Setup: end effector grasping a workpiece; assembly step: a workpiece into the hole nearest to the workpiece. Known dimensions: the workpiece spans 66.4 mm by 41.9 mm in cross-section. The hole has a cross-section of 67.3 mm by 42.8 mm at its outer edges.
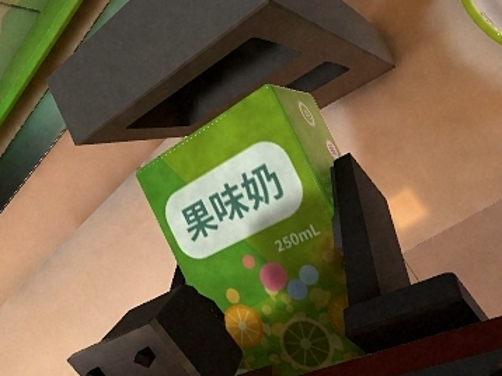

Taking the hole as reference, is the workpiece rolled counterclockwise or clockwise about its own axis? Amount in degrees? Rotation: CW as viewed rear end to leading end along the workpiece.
Clockwise, 3°
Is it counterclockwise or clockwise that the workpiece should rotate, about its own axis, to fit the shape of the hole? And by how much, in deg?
Counterclockwise, 3°
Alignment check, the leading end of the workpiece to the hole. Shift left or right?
Right
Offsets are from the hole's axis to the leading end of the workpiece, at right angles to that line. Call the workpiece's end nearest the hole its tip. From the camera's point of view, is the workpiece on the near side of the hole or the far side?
The near side.
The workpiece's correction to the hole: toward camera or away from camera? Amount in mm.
Away from camera, 4.5 mm.
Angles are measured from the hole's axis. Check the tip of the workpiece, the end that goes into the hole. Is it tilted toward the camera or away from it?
Away from it
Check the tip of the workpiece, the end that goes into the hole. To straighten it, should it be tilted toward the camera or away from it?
Toward the camera
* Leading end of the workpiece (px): (224, 130)
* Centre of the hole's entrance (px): (215, 90)
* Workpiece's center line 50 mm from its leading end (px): (280, 245)
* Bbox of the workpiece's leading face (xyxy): [132, 80, 310, 172]
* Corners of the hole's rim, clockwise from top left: (122, 129), (254, 35), (304, 52), (189, 126)
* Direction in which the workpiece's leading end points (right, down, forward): [-0.44, -0.90, 0.03]
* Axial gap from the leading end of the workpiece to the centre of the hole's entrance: 17.3 mm
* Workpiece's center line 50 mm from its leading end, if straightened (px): (277, 246)
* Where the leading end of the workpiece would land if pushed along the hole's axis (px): (206, 90)
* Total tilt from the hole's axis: 2°
